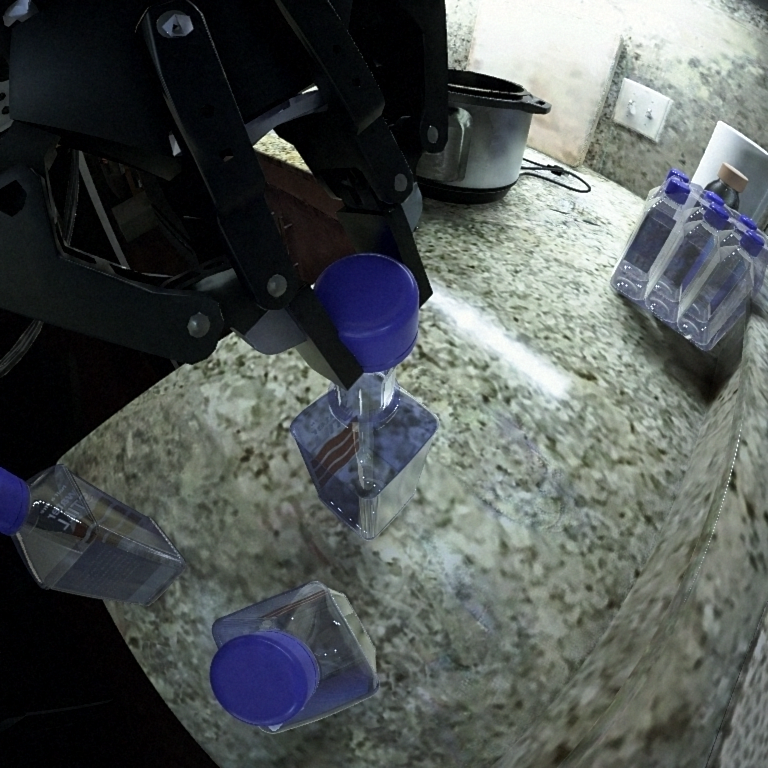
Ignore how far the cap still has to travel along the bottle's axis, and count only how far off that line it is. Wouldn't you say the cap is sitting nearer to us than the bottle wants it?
Yes
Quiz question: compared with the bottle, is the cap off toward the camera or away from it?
Toward it
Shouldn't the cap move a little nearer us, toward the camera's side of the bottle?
No
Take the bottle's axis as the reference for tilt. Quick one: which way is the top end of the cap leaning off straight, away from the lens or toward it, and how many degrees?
Toward the lens, 11°
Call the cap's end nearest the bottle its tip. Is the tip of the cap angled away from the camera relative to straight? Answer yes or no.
yes
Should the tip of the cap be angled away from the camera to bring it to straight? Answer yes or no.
no
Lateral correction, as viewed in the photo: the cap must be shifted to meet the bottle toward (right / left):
Left
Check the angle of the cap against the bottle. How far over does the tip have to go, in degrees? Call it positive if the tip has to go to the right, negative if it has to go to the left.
-6°
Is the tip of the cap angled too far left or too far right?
Too far right
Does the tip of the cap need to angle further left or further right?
Further left
